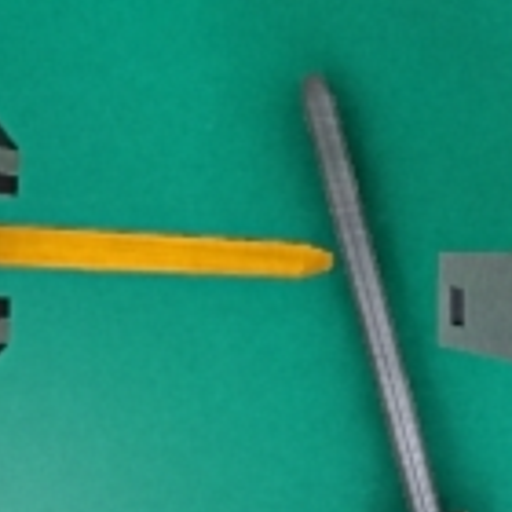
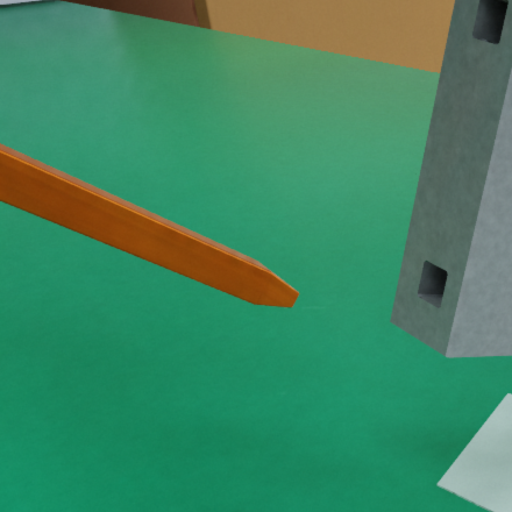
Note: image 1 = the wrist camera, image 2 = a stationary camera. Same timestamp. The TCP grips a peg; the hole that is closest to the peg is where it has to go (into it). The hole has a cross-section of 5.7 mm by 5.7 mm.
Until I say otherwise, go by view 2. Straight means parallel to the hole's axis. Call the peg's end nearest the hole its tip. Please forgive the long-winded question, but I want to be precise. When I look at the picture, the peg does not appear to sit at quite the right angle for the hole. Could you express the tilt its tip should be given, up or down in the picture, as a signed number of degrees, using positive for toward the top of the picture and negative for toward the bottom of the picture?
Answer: +20°

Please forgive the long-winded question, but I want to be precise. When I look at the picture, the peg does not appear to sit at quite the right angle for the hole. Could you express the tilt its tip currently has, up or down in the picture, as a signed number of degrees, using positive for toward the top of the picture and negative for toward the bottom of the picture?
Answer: -20°

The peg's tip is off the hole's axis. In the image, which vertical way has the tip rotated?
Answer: Down

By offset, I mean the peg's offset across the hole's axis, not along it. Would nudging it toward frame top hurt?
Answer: No

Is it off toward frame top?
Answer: No

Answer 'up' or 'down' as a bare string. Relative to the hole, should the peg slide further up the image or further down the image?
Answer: up

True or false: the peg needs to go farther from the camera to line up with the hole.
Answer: False

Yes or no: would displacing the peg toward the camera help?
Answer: Yes

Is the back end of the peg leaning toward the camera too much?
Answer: Yes

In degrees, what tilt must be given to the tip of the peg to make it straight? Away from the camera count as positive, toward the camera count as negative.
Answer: -4°

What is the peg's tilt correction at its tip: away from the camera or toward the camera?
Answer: The tip needs 4° toward the camera.
